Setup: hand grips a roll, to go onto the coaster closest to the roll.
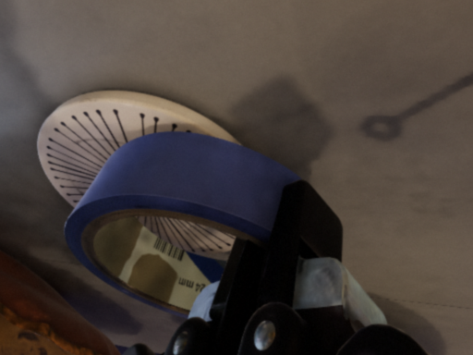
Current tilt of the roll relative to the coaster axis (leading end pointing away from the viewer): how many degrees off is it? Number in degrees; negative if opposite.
0
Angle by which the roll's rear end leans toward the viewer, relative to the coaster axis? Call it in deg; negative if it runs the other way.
0
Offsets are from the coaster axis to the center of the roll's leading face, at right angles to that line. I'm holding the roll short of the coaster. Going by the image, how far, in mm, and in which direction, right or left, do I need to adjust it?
27.2 mm, left
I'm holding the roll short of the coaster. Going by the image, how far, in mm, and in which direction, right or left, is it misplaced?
27.2 mm, right
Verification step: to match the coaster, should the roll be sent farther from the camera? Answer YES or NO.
YES
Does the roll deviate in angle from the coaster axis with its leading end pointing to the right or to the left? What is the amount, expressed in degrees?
0°
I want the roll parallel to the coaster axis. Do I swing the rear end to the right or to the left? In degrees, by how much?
0°
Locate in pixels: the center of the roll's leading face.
(209, 217)
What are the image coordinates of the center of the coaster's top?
(149, 195)
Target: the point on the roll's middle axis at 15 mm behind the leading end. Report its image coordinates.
(199, 252)
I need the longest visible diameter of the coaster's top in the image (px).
243
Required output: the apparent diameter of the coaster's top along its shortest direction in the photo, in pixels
133
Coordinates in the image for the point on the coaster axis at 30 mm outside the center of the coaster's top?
(116, 262)
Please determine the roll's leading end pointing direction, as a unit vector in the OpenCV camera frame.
[0.20, -0.62, 0.76]
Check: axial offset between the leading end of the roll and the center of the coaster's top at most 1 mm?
no
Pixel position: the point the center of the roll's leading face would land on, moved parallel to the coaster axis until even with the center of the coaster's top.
(212, 205)
